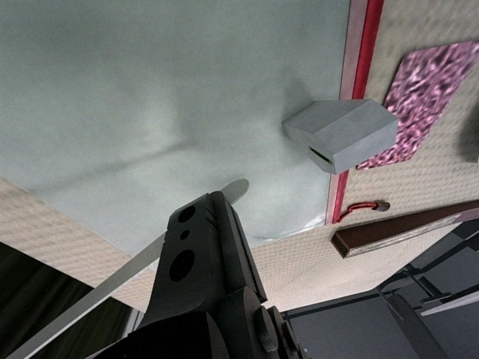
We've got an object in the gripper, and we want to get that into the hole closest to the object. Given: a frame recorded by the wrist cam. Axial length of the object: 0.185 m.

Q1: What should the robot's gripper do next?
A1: Swing the object's back end 8° up in the image and 20° farther from the camera, pivoting on its leading end. Move the object 6.4 mm down in the image and 5.2 mm farther from the camera. Then slide it straight in.
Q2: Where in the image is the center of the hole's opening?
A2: [319, 154]
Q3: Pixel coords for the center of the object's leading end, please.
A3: [247, 180]
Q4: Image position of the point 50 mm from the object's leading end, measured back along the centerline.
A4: [157, 249]
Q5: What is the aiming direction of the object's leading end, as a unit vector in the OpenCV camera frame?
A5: [0.79, -0.59, 0.17]
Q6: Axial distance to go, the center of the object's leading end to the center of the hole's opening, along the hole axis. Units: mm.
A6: 35.1 mm
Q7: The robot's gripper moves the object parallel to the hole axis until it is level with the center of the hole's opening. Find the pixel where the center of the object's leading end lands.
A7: [315, 140]
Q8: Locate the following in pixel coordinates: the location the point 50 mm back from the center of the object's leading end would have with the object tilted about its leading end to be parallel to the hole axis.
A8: [171, 225]
